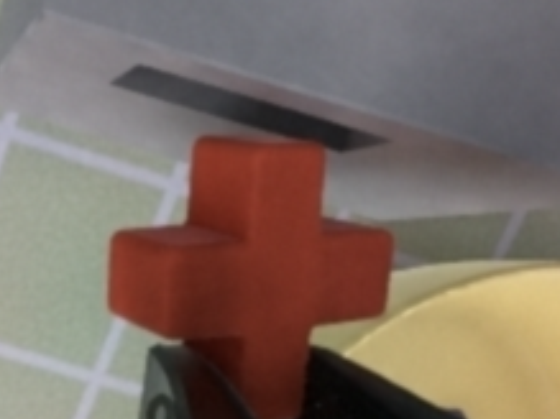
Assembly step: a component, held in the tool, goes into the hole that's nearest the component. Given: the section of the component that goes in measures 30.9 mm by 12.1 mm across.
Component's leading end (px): (257,137)
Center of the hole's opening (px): (245,111)
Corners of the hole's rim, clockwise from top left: (107,84), (138,63), (398,140), (339,153)
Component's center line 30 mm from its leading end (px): (240,383)
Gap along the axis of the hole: 3.9 mm
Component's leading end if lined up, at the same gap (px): (237,142)
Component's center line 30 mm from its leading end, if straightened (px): (189,388)
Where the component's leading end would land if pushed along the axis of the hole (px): (266,104)

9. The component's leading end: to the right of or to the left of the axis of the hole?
Right

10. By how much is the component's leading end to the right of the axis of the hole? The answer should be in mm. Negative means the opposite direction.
2.1

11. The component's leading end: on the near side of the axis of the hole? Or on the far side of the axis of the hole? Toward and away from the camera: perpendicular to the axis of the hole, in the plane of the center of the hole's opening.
Near side

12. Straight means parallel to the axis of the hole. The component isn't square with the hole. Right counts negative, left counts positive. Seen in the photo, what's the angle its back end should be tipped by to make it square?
10.9°

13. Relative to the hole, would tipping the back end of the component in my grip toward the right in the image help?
No

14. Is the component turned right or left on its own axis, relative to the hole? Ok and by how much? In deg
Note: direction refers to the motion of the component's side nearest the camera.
Right, 18.4 deg

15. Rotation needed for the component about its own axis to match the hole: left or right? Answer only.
Left

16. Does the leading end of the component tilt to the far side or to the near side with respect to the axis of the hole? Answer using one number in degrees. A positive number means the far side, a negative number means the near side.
-18.1

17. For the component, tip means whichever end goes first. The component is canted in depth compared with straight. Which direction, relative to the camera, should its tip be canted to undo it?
Away from the camera
